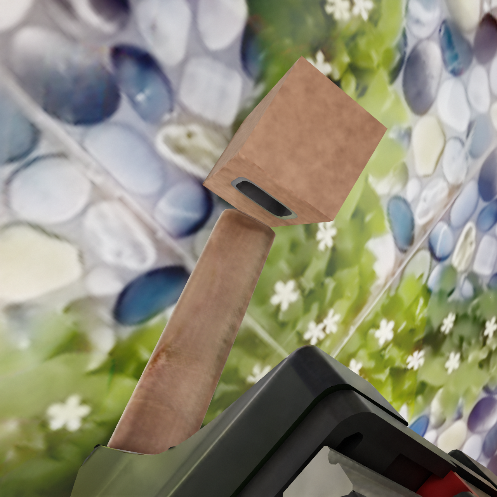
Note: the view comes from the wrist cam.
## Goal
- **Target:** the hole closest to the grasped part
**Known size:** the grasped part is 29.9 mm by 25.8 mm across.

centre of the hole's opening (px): (263, 199)
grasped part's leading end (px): (246, 225)
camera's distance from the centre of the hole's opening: 20.5 cm
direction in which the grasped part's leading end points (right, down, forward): [0.34, -0.81, 0.47]
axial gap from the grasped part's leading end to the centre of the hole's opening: 16.1 mm
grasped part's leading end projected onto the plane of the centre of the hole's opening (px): (262, 200)
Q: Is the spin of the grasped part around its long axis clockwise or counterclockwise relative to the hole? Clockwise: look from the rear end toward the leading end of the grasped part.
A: counterclockwise
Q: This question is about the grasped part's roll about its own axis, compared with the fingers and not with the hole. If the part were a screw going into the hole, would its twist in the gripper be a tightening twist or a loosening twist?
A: It would be a loosening twist of 23 degrees.
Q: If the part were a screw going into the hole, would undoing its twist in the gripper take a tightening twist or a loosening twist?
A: It would take a tightening twist of 23 degrees.
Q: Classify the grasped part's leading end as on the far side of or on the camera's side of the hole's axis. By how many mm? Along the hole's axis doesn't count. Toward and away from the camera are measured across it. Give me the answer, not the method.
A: 1.6 mm to the far side
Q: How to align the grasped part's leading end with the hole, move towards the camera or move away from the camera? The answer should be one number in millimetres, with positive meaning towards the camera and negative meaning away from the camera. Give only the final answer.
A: +1.6
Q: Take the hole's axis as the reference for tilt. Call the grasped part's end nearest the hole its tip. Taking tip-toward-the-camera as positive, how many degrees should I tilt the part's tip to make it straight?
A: 21 degrees
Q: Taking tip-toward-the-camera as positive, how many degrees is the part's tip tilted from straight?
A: -21 degrees
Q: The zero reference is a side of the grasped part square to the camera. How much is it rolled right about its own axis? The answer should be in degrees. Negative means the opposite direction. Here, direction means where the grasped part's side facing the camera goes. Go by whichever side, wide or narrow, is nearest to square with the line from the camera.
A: +7
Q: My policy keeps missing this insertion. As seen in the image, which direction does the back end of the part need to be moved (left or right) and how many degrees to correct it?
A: Left, 7 degrees
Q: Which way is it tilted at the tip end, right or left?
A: left
